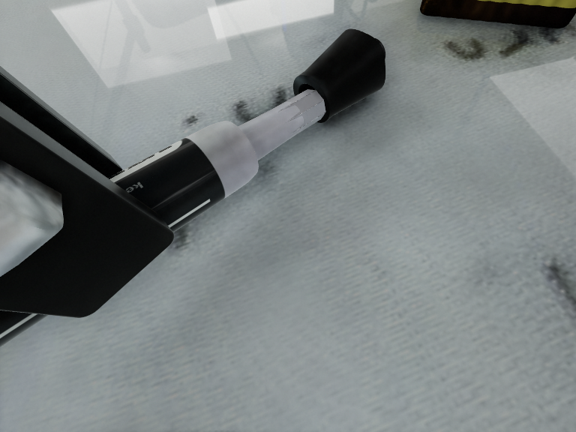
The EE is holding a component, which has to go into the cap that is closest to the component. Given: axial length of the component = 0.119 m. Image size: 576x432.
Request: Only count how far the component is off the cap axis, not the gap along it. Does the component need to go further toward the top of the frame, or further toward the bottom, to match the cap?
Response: Further toward the top

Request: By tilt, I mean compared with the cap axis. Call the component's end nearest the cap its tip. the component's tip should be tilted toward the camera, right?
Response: yes

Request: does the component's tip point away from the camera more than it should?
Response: yes

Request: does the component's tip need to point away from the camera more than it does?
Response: no

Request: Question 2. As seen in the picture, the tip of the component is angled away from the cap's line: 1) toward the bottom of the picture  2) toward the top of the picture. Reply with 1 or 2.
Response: 1

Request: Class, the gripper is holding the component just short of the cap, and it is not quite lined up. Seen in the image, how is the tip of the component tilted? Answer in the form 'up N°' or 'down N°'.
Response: down 5°

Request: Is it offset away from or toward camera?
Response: Toward

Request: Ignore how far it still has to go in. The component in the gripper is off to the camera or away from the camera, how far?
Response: To the camera, 3 mm.
